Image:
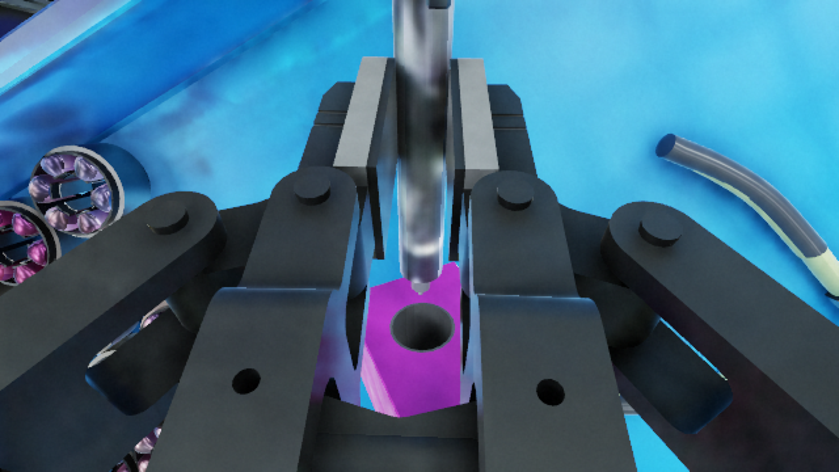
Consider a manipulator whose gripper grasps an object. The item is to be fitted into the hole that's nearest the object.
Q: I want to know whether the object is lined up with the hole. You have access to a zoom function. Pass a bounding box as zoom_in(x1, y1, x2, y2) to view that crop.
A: zoom_in(310, 120, 560, 370)
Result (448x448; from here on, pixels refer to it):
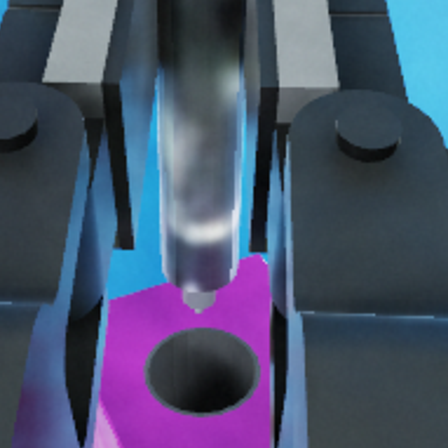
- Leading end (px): [199, 312]
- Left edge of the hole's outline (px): [148, 370]
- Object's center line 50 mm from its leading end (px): [201, 30]
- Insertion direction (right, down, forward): [0.01, 0.79, 0.61]
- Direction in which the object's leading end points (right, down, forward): [0.00, 0.78, 0.63]
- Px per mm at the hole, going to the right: 6.3
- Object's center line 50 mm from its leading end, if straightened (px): [195, 28]
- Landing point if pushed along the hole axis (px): [199, 333]

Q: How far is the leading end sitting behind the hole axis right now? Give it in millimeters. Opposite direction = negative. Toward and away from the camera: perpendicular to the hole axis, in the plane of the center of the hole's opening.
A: 8

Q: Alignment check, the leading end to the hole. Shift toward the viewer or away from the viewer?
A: Toward

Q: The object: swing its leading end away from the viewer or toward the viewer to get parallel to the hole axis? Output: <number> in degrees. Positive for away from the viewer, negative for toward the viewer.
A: -1

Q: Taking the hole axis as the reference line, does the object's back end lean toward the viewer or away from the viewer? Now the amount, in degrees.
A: Toward, 1°

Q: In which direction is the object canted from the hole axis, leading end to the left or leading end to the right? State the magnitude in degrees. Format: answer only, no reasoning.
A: Left, 1°
